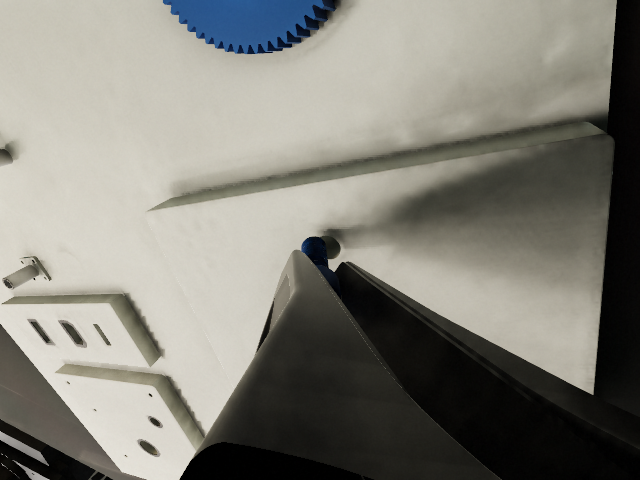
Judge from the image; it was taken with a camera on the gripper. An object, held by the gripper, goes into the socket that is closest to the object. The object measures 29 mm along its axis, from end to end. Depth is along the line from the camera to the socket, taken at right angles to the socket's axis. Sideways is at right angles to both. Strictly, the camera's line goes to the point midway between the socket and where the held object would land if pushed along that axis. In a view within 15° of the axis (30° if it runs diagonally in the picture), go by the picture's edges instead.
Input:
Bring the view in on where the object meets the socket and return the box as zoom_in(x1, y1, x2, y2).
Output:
zoom_in(240, 200, 340, 300)
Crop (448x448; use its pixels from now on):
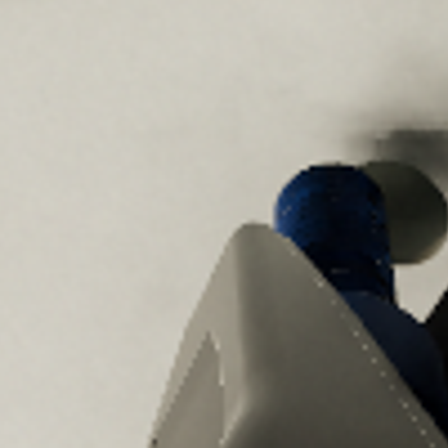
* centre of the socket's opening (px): [392, 214]
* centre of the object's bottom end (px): [329, 208]
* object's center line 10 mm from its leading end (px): [334, 282]
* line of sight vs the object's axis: 30°
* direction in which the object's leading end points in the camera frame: [-0.05, -0.48, 0.87]
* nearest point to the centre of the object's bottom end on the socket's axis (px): [376, 238]

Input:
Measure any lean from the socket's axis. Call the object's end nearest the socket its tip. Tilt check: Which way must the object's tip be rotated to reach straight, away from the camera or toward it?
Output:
The tip must be rotated 12° toward the camera.

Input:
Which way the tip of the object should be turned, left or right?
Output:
It should be turned to the right.

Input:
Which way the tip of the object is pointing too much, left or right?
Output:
It points too much to the left.
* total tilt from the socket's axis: 22°
